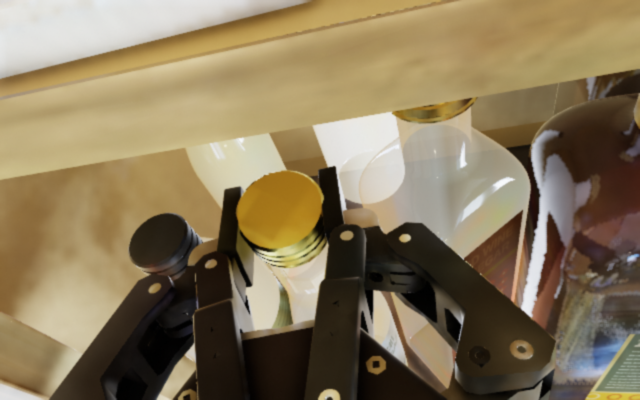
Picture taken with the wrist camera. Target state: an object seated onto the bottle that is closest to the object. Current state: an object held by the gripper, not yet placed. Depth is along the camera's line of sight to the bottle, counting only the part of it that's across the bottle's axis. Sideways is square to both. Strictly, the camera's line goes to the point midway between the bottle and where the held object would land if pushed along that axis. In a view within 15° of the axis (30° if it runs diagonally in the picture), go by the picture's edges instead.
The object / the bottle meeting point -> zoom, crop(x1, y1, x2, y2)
crop(190, 160, 370, 340)
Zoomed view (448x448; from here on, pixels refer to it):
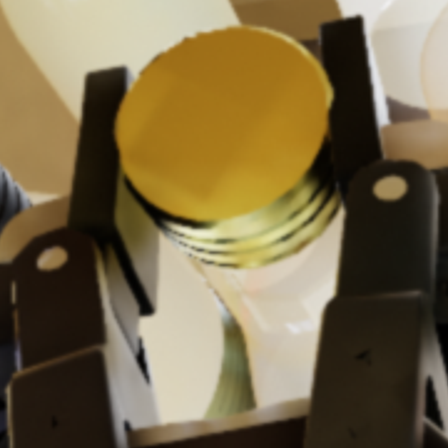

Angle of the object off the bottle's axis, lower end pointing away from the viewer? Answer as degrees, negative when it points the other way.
10

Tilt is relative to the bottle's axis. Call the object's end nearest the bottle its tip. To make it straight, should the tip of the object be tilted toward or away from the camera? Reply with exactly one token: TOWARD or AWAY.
TOWARD

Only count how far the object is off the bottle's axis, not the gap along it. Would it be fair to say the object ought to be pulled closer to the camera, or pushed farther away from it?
pushed

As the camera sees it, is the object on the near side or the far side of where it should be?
the near side

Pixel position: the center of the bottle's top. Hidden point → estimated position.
(284, 229)

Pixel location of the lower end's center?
(249, 169)

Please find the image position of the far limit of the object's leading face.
(205, 91)

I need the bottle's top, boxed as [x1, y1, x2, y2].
[198, 154, 373, 310]

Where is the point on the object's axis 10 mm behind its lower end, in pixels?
(234, 142)

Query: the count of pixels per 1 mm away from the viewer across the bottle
4.6

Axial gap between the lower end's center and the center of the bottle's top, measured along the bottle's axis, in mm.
23 mm

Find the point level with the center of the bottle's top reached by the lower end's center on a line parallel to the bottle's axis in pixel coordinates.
(287, 238)

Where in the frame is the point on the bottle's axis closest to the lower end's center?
(246, 160)
